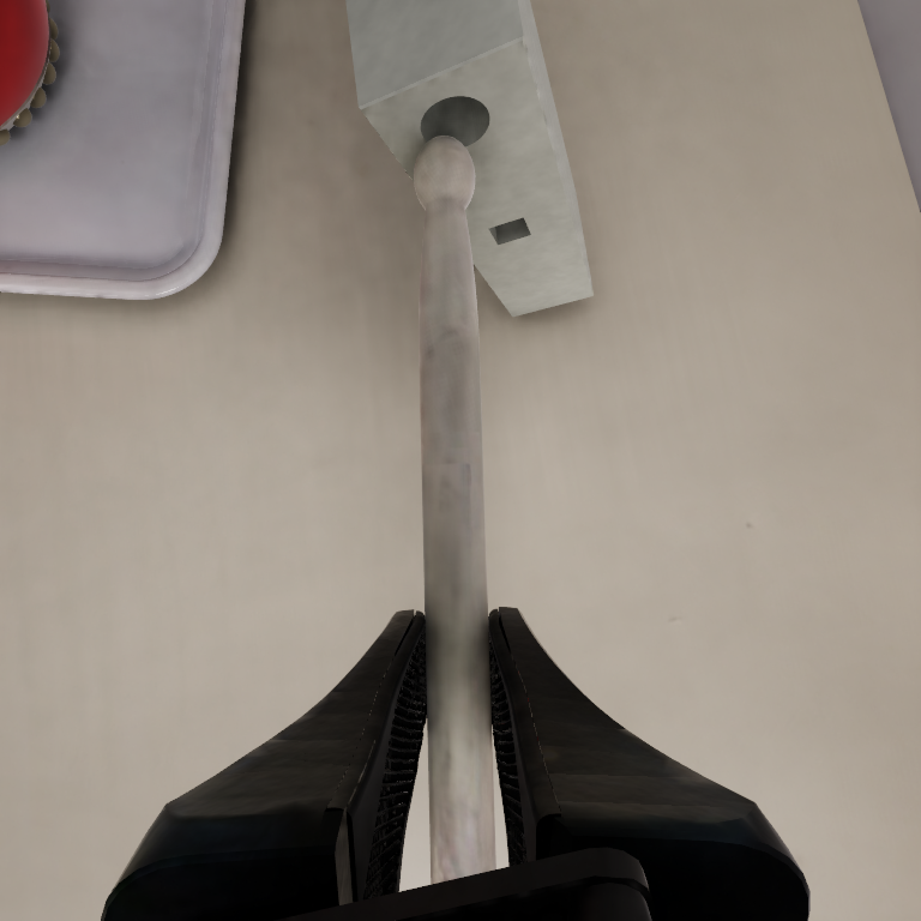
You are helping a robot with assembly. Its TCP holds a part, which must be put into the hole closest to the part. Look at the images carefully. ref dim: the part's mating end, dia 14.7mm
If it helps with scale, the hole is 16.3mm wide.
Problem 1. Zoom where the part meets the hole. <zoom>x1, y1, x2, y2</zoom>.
<zoom>280, 60, 560, 340</zoom>
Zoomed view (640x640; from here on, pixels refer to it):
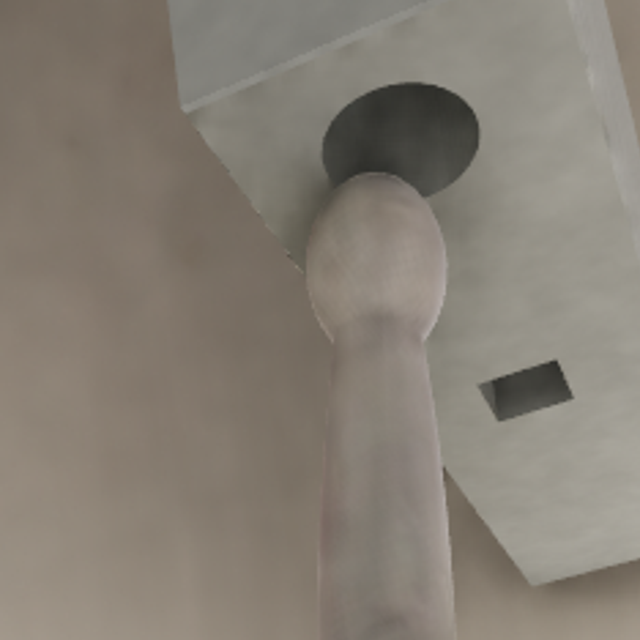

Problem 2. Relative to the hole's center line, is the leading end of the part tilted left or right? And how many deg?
right, 6°

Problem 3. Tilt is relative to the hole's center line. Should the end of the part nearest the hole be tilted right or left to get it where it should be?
left

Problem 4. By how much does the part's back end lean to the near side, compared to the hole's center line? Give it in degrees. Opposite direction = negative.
-2

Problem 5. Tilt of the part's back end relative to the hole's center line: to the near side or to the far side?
far side

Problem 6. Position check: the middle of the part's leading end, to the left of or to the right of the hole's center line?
left

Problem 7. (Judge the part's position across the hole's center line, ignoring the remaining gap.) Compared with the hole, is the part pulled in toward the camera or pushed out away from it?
Pushed out
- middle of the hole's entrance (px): [400, 147]
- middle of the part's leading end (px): [374, 184]
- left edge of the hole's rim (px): [322, 161]
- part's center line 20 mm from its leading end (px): [379, 366]
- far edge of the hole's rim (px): [407, 202]
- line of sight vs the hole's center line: 51°
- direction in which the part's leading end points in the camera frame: [-0.03, -1.00, 0.08]

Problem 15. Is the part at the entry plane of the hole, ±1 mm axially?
yes
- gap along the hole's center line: 0.5 mm
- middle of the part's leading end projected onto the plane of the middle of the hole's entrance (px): [373, 180]
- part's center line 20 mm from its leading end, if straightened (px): [399, 359]
